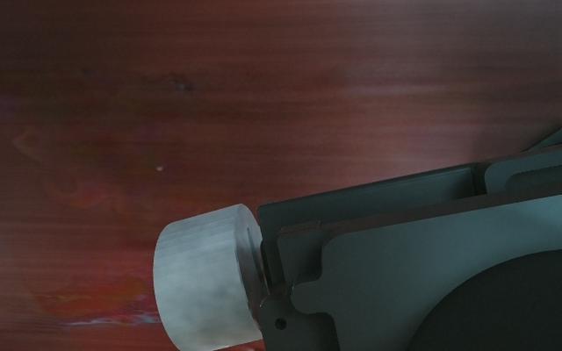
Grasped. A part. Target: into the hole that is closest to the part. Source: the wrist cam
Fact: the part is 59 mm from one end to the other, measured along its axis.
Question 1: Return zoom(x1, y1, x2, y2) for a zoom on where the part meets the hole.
zoom(170, 151, 370, 351)
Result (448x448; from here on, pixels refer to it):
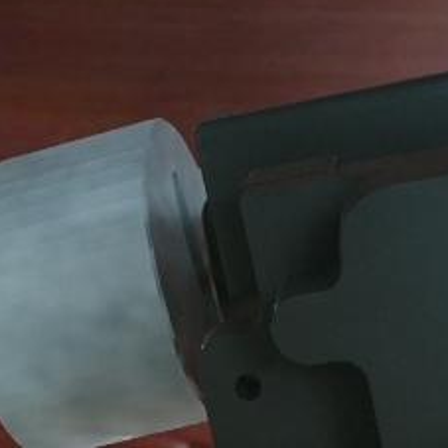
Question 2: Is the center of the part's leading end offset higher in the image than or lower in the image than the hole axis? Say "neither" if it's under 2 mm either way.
lower
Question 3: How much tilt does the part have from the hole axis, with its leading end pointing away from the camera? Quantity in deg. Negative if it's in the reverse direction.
-8.8
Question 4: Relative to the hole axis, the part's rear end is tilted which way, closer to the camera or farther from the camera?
farther
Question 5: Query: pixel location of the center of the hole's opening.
(196, 258)
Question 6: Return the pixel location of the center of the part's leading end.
(215, 283)
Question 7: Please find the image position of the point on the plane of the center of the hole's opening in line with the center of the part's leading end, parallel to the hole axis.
(202, 286)
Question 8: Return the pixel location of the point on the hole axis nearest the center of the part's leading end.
(209, 254)
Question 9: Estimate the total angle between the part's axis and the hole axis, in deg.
8.9
